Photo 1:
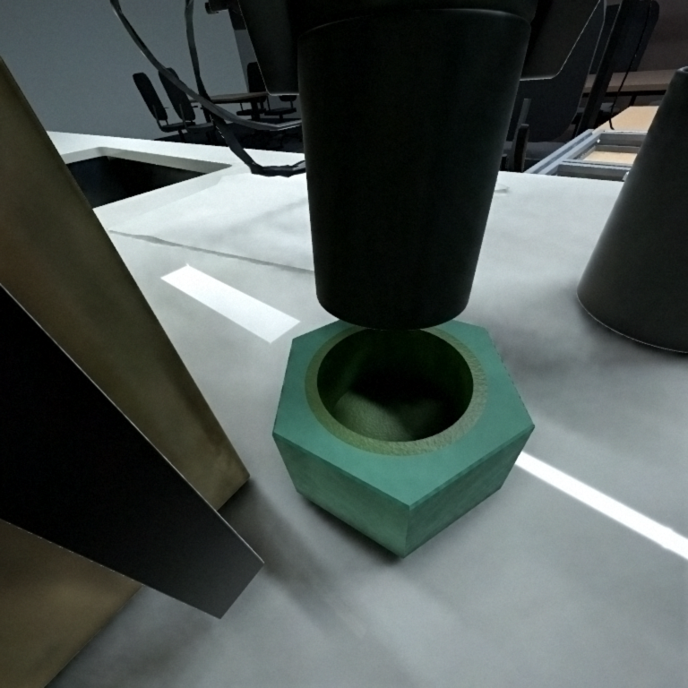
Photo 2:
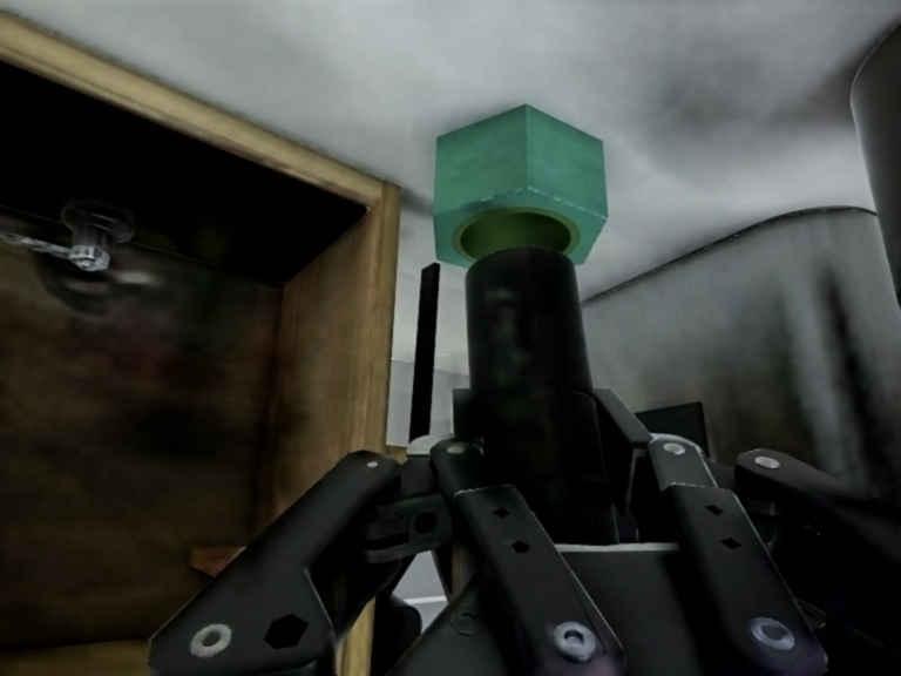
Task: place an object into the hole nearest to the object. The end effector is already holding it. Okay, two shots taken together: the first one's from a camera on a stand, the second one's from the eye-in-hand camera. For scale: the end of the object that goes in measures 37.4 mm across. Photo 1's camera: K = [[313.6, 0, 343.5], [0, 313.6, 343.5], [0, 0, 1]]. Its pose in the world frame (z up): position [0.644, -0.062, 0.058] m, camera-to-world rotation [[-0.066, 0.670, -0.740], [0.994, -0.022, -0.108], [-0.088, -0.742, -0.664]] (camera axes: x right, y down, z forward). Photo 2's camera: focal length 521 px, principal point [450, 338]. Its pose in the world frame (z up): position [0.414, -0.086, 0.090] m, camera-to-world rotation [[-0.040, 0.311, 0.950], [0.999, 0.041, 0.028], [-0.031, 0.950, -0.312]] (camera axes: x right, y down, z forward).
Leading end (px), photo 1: [390, 291]
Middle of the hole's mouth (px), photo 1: [392, 373]
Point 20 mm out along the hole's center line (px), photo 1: [393, 313]
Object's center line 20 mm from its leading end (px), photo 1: [396, 207]
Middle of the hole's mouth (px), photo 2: [514, 241]
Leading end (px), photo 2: [519, 276]
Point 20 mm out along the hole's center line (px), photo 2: [515, 291]
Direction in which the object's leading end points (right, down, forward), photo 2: [-0.03, -0.91, 0.41]
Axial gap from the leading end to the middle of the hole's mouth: 19.1 mm
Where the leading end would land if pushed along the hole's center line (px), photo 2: [518, 227]
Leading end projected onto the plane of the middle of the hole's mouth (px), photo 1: [389, 346]
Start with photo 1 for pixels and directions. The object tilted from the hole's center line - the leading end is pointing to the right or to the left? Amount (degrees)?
2.8° left
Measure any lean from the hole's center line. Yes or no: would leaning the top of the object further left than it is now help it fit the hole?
yes
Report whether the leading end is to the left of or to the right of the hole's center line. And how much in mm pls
0.9 mm left
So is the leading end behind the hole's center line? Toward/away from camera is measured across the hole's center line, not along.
Yes
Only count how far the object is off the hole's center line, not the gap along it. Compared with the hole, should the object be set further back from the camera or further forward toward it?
Further forward
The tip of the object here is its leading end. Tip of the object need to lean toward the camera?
No
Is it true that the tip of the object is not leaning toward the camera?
No
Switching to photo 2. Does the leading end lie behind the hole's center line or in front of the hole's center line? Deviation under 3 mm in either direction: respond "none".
In front
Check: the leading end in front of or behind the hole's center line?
In front
